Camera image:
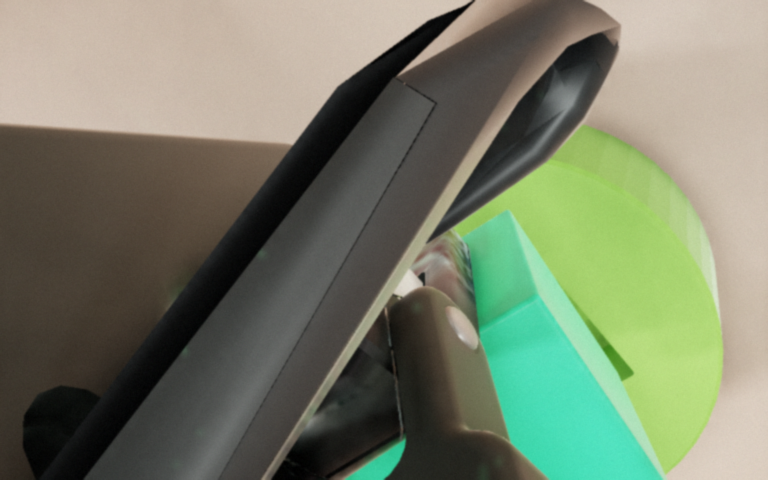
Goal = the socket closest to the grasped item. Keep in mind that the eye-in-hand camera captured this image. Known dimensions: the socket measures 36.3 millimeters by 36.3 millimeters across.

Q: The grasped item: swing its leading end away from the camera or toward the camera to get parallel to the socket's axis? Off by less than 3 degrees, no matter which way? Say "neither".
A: Toward
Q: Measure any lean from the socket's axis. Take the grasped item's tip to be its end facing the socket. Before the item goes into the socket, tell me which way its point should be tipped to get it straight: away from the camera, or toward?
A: Toward
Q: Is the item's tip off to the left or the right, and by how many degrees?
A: The left, 14.5°
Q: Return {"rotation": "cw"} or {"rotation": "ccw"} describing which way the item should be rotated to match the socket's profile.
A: {"rotation": "ccw"}
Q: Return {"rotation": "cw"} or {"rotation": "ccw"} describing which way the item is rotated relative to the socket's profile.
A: {"rotation": "cw"}
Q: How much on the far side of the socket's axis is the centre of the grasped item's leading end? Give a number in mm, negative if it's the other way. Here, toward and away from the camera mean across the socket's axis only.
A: -14.2
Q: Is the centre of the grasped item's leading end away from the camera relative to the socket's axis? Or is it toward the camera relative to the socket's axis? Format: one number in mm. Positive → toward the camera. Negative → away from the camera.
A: 14.2
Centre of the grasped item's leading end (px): [473, 345]
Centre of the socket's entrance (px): [505, 349]
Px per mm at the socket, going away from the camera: 4.2
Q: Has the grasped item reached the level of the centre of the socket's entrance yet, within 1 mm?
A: No
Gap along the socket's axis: 27.5 mm
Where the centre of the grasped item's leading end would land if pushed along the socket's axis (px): [504, 281]
